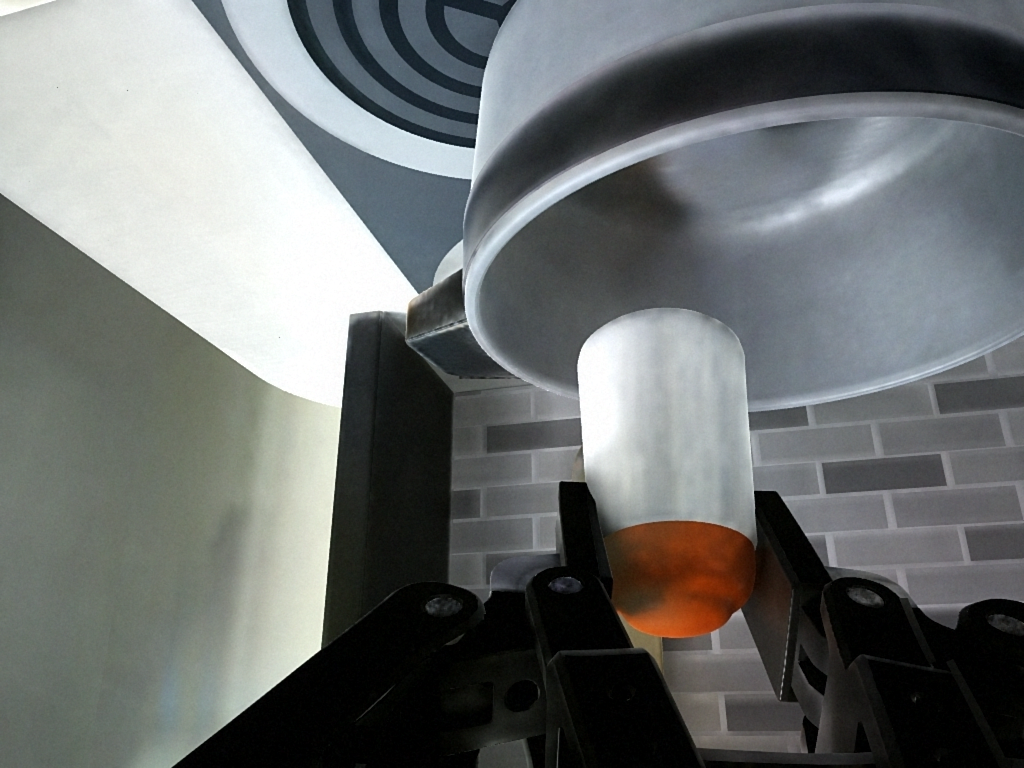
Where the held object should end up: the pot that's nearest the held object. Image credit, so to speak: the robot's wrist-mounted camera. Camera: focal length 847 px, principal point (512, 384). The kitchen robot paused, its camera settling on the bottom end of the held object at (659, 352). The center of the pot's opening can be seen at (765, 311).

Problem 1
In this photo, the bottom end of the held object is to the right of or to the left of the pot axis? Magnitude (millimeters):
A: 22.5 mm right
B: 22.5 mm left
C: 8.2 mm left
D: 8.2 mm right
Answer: B
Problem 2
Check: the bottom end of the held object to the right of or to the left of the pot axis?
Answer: left
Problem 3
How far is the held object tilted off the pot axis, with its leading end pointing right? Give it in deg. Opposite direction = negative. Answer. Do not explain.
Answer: 0
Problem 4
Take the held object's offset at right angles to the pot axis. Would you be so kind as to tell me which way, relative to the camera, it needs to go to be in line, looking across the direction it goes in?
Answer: Toward the camera
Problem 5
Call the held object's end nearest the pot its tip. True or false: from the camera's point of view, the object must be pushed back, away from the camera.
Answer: False
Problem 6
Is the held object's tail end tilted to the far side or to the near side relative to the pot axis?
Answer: near side
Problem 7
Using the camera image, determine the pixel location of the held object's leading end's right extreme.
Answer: (738, 343)
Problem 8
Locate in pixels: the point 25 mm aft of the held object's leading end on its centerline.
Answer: (665, 454)
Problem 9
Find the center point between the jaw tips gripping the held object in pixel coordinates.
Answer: (661, 531)
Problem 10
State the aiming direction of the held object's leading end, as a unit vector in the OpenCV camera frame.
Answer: [0.04, -0.83, 0.56]
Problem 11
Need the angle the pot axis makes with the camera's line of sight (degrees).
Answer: 64
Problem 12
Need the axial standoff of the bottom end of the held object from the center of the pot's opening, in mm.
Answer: 4.8
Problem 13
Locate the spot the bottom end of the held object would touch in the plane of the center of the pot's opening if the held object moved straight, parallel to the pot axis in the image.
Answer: (657, 332)
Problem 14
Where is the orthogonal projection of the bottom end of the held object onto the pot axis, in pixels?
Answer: (768, 332)
